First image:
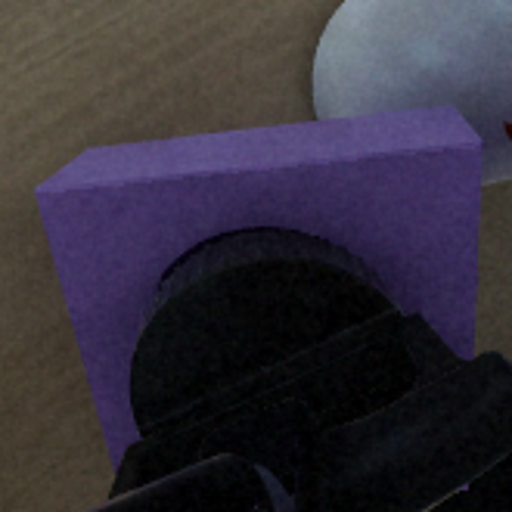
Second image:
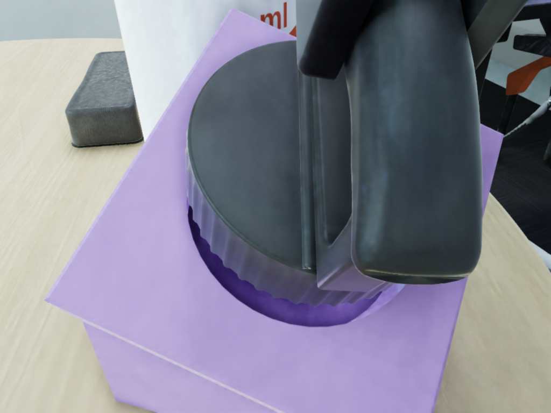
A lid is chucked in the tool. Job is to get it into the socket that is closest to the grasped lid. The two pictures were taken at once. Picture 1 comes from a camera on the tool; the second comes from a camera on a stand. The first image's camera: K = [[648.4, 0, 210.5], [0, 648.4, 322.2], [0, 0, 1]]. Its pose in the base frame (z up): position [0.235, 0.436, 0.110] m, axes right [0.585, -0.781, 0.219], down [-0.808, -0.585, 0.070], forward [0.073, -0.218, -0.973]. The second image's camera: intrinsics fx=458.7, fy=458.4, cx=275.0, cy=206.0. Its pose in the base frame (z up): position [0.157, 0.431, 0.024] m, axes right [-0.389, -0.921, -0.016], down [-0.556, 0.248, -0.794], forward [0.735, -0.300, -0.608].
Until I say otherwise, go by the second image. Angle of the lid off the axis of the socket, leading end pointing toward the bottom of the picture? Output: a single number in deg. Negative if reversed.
7.6
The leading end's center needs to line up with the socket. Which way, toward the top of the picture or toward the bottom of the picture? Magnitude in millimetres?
Down, 2 mm
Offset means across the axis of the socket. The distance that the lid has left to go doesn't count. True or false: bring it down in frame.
True
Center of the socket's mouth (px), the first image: x=267, y=350
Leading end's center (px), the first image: x=271, y=355
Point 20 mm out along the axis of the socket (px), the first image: x=259, y=392
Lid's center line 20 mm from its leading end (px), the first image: x=274, y=396
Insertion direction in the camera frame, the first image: [0.16, -0.48, 0.86]
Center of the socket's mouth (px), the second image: x=310, y=201
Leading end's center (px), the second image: x=312, y=185
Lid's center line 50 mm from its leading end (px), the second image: x=378, y=44
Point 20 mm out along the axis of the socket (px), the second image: x=330, y=171
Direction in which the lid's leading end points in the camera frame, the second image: [-0.17, 0.47, 0.87]
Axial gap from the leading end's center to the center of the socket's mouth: 6 mm
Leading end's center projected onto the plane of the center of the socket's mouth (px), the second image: x=307, y=193
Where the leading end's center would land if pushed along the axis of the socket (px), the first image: x=273, y=344
